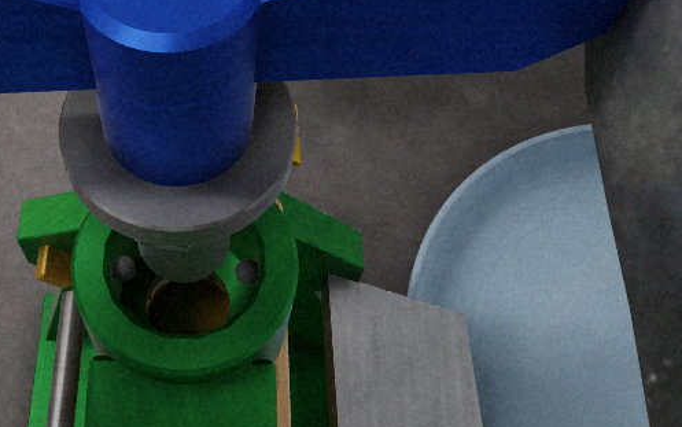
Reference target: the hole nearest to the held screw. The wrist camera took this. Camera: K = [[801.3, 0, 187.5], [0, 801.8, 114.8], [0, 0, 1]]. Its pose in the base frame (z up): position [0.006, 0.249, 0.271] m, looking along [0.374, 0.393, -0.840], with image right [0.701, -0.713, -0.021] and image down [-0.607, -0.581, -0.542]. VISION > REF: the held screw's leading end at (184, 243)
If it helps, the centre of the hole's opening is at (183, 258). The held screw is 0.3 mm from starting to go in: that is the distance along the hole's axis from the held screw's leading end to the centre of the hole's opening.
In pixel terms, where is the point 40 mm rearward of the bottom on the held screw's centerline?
(174, 63)
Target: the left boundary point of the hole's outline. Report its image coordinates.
(106, 263)
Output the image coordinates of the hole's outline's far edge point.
(179, 189)
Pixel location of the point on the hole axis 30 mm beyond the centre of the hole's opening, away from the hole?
(176, 140)
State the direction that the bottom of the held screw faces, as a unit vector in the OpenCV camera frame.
[0.02, 0.54, 0.84]
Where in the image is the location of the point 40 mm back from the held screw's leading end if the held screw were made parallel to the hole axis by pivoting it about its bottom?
(173, 62)
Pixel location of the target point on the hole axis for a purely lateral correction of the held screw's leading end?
(183, 257)
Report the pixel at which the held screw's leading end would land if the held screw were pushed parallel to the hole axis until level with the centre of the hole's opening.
(184, 244)
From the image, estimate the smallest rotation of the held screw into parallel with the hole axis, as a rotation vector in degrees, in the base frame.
[0, 0, 0]
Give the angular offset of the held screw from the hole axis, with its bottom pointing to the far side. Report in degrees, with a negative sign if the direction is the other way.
0
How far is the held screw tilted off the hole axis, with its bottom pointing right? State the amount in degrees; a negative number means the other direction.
0
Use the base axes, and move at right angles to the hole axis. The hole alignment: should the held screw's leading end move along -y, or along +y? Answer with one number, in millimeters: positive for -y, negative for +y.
+1.3
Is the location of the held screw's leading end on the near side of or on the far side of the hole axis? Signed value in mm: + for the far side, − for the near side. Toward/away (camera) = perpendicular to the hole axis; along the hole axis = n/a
+2.0
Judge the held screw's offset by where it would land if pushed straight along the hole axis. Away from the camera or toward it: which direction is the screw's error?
Away from the camera.
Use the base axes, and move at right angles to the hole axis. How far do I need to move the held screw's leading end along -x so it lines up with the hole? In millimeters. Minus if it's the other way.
+1.5
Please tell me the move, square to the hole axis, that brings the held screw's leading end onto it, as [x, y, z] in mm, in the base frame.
[-1.5, -1.3, 0.0]
